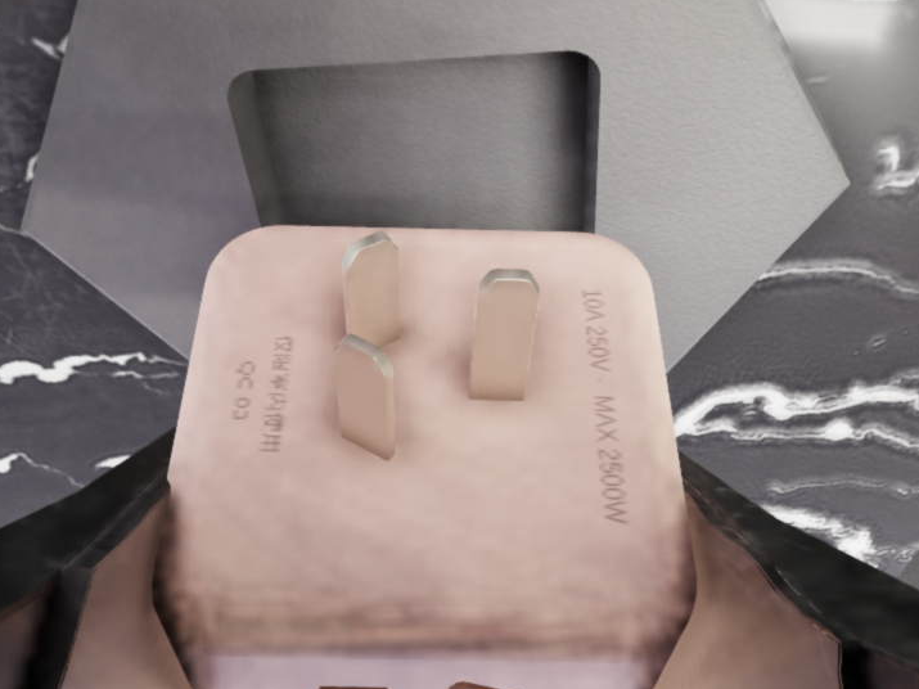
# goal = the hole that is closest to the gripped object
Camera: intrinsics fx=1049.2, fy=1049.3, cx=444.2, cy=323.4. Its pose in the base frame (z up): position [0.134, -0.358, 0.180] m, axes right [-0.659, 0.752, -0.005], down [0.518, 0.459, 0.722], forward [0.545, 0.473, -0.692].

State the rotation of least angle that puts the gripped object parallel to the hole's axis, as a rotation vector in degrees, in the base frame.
[3, -4, 0]

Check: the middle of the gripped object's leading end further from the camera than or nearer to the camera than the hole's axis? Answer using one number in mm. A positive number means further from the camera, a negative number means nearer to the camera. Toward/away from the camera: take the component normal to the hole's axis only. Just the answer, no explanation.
+1

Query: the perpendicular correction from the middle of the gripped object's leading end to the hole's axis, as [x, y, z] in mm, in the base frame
[0.2, -1.1, 0.0]

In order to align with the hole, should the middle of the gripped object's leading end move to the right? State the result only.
no

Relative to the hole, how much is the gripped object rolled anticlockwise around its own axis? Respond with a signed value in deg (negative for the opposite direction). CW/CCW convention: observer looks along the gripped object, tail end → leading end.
-6

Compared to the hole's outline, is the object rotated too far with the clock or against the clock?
with

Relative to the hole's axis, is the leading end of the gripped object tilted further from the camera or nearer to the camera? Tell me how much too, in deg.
nearer, 5°

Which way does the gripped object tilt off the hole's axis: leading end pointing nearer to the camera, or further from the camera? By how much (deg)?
nearer, 5°
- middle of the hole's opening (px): (425, 209)
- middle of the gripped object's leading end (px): (428, 345)
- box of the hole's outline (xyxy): [220, 48, 601, 333]
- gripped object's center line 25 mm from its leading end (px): (425, 490)
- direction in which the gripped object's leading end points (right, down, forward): [0.01, -0.78, 0.62]
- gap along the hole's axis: 31 mm
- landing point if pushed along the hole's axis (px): (431, 211)
